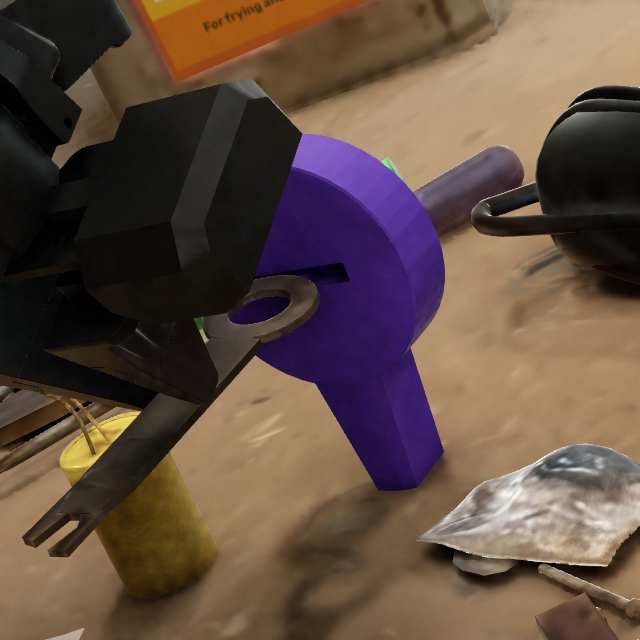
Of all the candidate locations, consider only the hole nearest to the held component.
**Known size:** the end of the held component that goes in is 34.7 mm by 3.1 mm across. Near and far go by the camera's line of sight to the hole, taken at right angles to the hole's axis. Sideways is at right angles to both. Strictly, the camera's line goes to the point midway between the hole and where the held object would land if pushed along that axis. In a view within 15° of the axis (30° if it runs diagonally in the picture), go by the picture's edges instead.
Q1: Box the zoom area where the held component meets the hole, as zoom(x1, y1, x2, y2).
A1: zoom(70, 150, 400, 480)
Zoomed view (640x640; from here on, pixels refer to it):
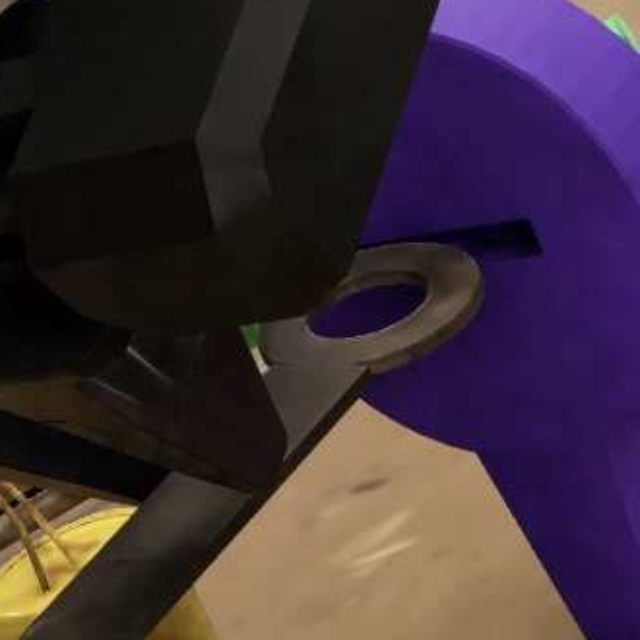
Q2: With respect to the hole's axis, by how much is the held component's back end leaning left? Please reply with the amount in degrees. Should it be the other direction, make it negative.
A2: -1
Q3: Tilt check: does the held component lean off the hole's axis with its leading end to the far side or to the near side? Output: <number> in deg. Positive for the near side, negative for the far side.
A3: +1
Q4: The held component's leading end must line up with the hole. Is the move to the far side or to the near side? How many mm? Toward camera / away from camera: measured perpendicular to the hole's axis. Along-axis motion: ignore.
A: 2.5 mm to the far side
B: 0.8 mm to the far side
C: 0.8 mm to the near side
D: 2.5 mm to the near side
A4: D
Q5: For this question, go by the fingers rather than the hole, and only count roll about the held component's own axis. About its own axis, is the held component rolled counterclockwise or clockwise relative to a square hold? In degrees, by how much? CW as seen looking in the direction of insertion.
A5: 10° clockwise
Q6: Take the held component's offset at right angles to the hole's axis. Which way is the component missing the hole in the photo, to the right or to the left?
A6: It's missing it to the left.
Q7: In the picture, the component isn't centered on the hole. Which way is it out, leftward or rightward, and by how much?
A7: Leftward, 2.6 mm
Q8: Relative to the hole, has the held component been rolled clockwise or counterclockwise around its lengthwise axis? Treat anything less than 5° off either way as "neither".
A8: clockwise
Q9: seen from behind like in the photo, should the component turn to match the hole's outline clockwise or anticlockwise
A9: anticlockwise
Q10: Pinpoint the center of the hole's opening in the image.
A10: (445,250)
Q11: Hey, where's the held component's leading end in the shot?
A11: (425,249)
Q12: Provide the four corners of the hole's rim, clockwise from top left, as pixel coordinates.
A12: (350,246), (528,217), (544,254), (366,281)
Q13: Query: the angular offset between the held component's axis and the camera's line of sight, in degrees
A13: 46
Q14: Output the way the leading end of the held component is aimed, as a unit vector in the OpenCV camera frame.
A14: [0.47, -0.54, 0.70]
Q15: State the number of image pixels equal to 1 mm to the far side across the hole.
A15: 4.2
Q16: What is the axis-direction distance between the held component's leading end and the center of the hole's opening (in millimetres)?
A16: 0.6
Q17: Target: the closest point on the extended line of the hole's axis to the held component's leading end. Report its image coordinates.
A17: (444,252)
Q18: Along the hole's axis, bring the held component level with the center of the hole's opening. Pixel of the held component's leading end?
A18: (427,247)
